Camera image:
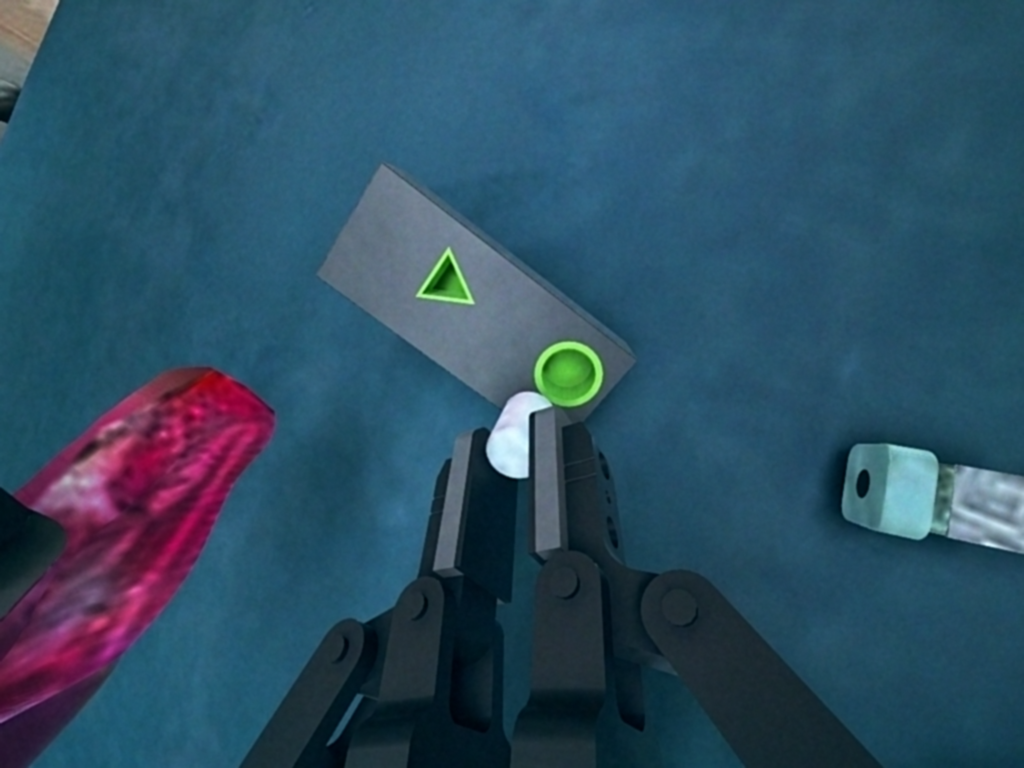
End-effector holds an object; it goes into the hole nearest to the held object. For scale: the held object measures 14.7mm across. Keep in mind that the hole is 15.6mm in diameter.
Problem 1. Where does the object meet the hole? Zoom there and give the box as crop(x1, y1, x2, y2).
crop(420, 320, 630, 530)
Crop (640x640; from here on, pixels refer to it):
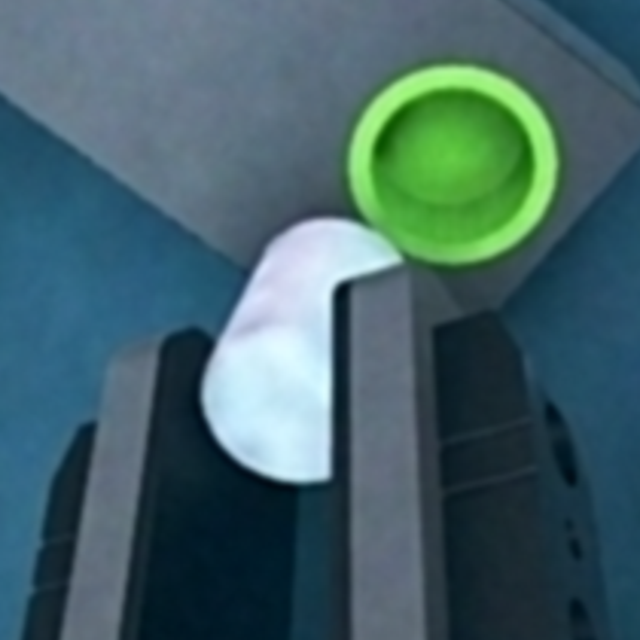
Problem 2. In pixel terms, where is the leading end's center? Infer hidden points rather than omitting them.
(338,284)
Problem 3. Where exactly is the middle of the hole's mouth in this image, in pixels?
(452,167)
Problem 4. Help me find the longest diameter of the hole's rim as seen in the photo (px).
166 px
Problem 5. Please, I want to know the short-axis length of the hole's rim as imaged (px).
157 px
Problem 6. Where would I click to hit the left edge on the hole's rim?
(369,165)
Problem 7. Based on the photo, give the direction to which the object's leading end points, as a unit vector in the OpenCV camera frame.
[0.23, -0.44, 0.87]
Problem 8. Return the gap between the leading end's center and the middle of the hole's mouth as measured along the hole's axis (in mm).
7.5 mm
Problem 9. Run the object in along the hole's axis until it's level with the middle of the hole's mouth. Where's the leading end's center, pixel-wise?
(341,256)
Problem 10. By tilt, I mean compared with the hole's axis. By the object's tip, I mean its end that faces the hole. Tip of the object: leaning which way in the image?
Right
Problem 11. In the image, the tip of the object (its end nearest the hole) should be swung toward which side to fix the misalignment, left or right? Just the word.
left
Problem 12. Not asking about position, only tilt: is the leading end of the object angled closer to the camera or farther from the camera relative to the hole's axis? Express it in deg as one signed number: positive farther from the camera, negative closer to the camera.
-9
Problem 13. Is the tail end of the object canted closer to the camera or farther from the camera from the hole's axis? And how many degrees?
Farther, 9°
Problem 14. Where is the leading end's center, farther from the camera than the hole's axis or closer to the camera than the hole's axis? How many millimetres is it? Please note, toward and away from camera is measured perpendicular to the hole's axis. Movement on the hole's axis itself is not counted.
Farther, 9.3 mm
